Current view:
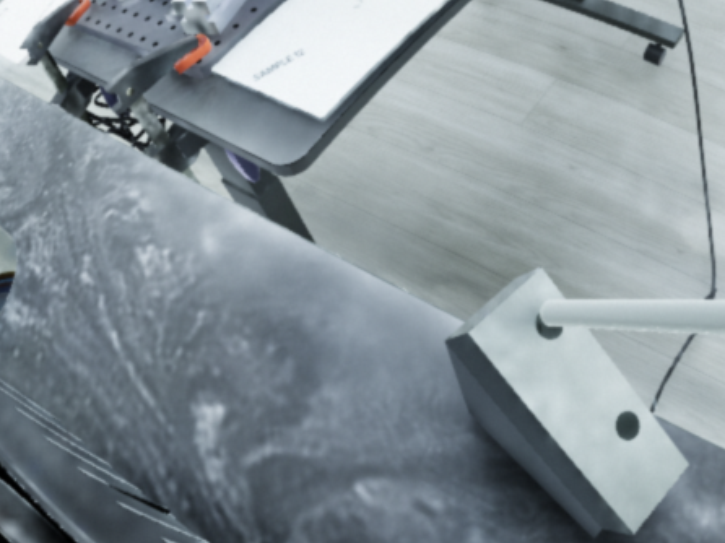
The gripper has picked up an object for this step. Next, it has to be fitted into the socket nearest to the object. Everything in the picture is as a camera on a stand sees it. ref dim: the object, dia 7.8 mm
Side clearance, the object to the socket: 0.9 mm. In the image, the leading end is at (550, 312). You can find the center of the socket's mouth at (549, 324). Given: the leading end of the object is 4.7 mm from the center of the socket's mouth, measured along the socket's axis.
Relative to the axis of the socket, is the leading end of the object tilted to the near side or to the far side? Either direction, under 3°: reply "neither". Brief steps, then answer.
Leading end at (550, 312)
50 mm back along its center line: (679, 316)
If it were straight, that would be at (656, 279)
The difference has a component of 14.9 px to the far side
At about 3.28 px/mm, that's 14.9 / 3.28 = 4.5 mm
Its rear end leans asin(4.5 / 50) = 5° that way, so its leading end points to the near side
=> near side

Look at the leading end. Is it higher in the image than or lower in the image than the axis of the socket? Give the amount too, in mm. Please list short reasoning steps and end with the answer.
Leading end at (550, 312), socket at (549, 324)
Gap along the axis ≈ 4.7 mm
Pushed straight in, it lands at (543, 315)
Its miss has a component of 10.2 px toward the top of the picture
Scale that way ≈ 3.35 px/mm
Offset = 10.2 / 3.35 = 3.0 mm
=> 3.0 mm higher

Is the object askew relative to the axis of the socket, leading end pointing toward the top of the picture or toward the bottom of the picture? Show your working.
Leading end at (550, 312)
50 mm back along its center line: (679, 316)
If it were straight, that would be at (656, 279)
The difference has a component of 41.8 px toward the bottom of the picture
At about 4.33 px/mm, that's 41.8 / 4.33 = 9.7 mm
Its rear end leans asin(9.7 / 50) = 11° that way, so its leading end points toward the top of the picture
=> up

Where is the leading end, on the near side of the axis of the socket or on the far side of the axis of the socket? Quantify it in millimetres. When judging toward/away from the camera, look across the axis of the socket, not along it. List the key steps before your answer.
Leading end at (550, 312), socket at (549, 324)
Gap along the axis ≈ 4.7 mm
Pushed straight in, it lands at (543, 315)
Its miss has a component of 3.7 px to the near side
Scale that way ≈ 2.91 px/mm
Offset = 3.7 / 2.91 = 1.3 mm
=> 1.3 mm to the near side

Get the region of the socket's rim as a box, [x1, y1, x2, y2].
[535, 308, 563, 339]

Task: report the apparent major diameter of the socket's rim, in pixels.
32

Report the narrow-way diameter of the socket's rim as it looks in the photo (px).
27

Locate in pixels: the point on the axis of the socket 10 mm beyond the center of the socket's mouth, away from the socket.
(566, 319)
